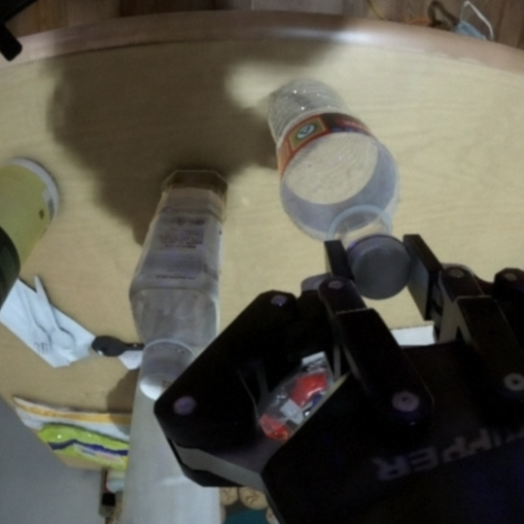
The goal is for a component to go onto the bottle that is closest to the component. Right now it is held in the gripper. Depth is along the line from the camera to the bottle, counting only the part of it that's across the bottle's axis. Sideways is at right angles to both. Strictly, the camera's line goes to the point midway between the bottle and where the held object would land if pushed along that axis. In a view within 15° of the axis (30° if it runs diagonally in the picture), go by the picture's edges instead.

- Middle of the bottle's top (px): (366, 243)
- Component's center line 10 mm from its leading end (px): (379, 273)
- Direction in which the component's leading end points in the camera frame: [-0.02, -0.41, 0.91]
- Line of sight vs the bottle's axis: 39.8 deg
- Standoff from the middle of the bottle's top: 14 mm
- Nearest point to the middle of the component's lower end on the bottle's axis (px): (374, 262)
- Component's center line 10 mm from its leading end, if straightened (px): (381, 278)
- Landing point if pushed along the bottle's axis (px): (367, 244)
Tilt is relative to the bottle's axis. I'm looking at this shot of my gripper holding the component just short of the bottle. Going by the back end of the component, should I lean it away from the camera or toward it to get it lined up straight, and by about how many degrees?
Away from the camera, 15.7°
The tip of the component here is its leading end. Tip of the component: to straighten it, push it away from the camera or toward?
Toward
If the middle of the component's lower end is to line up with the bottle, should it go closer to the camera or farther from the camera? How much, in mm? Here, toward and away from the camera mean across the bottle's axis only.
1 mm closer
